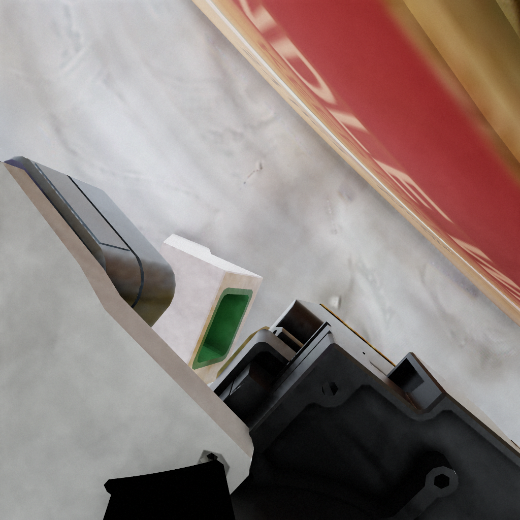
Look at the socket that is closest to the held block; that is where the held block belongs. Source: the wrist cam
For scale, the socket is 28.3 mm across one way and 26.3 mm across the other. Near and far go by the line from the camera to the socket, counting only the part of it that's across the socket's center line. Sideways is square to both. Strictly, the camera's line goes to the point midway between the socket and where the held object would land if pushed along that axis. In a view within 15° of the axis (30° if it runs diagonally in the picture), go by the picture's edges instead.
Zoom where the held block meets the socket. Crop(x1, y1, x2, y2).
crop(160, 270, 330, 440)
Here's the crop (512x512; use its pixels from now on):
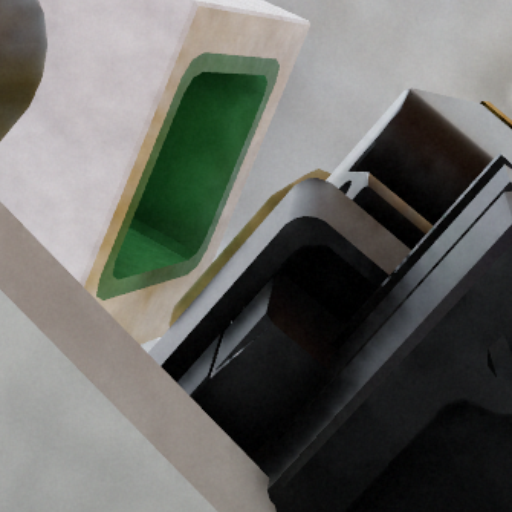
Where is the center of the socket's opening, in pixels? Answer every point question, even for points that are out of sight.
(195, 171)
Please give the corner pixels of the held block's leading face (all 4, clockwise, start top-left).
(279, 184), (318, 160), (209, 283), (156, 324)
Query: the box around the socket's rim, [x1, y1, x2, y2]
[106, 71, 272, 283]
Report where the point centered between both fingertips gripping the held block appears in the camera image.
(366, 345)
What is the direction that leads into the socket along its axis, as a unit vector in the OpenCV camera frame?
[-0.86, -0.37, 0.36]
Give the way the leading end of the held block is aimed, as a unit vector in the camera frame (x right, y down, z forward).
[-0.73, -0.66, 0.19]
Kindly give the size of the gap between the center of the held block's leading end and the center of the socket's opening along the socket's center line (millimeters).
7.0
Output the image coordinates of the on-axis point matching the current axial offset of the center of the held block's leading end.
(239, 194)
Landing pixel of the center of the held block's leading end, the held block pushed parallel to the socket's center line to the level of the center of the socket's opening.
(199, 215)
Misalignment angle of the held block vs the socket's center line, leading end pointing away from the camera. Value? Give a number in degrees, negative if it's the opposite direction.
-13
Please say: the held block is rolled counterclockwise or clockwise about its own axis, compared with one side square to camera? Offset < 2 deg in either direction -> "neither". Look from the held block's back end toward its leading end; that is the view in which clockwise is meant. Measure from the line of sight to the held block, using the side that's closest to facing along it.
counterclockwise
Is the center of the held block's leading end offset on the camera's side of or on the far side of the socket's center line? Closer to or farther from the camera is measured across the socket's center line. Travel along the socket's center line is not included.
far side
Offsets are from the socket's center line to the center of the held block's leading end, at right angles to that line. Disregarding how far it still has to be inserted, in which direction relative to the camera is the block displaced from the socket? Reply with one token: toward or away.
away
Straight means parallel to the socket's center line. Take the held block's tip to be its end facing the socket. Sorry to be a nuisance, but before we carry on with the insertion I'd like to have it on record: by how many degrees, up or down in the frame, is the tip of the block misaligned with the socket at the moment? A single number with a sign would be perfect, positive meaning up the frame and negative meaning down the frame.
+16°
